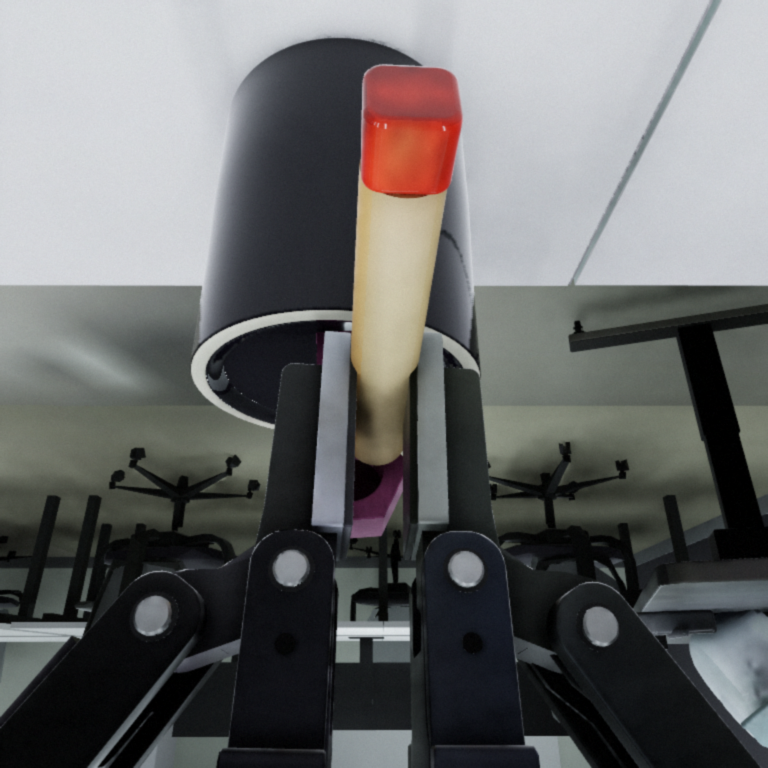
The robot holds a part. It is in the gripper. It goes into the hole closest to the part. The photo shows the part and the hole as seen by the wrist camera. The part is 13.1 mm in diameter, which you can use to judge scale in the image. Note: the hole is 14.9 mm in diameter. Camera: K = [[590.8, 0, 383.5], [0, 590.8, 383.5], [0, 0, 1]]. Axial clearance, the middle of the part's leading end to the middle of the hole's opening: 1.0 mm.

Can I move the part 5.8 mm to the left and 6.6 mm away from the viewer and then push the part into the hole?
No. That move goes the wrong way. Swing the part's back end 5.4° toward the viewer, pivoting on its leading end. Shift the part 5.8 mm to the left and 6.6 mm toward the viewer. Then slide it straight in.

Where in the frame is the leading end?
[376, 438]

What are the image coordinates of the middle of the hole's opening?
[350, 468]

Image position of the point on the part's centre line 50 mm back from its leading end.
[391, 296]

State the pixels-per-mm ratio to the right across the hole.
4.5

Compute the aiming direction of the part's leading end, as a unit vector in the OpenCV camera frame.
[-0.06, 0.52, 0.86]

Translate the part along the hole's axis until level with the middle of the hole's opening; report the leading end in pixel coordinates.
[376, 440]

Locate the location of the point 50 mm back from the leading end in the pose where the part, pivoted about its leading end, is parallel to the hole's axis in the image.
[382, 321]
